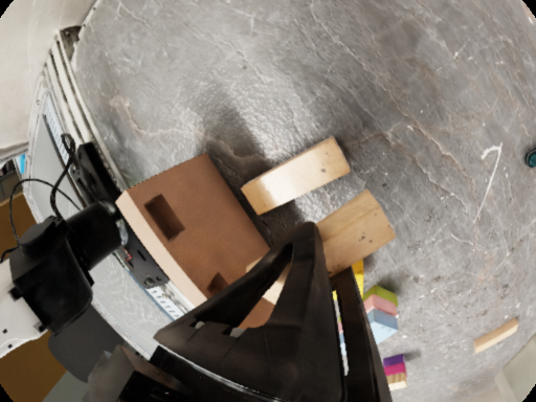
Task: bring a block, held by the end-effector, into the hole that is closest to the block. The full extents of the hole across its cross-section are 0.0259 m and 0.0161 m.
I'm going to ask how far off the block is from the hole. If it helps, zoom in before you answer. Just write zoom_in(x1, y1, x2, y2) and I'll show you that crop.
zoom_in(130, 72, 460, 402)
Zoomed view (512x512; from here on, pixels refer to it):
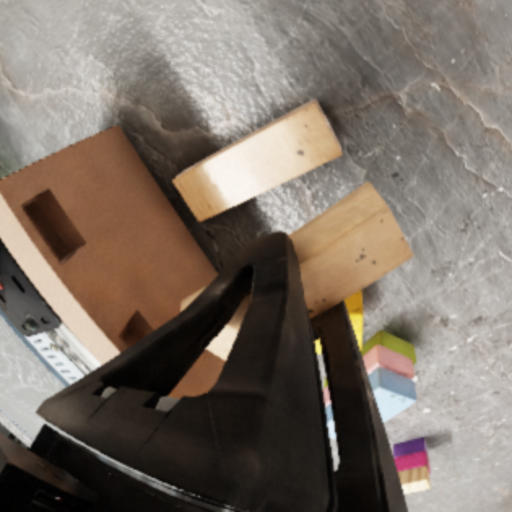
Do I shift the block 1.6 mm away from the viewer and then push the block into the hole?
No. That move goes the wrong way. Swing the block's back end 11° toward the bottom of the picture and 3° toward the viewer, pivoting on its leading end. Roll it 16° clockwise, as seen from its back end. Move the block 1.6 mm toward the viewer. Then slide it straight in.
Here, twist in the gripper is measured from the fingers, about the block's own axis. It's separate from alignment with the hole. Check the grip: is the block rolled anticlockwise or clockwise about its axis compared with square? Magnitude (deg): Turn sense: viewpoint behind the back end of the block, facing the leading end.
7° anticlockwise
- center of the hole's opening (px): (147, 344)
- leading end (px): (203, 331)
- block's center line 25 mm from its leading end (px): (260, 301)
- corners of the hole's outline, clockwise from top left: (137, 309), (173, 352), (158, 380), (118, 335)
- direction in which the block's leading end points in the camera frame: [-0.77, 0.56, 0.32]
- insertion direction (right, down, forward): [-0.80, 0.40, 0.44]
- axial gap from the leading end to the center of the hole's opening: 27.5 mm
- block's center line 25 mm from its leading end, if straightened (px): (263, 315)
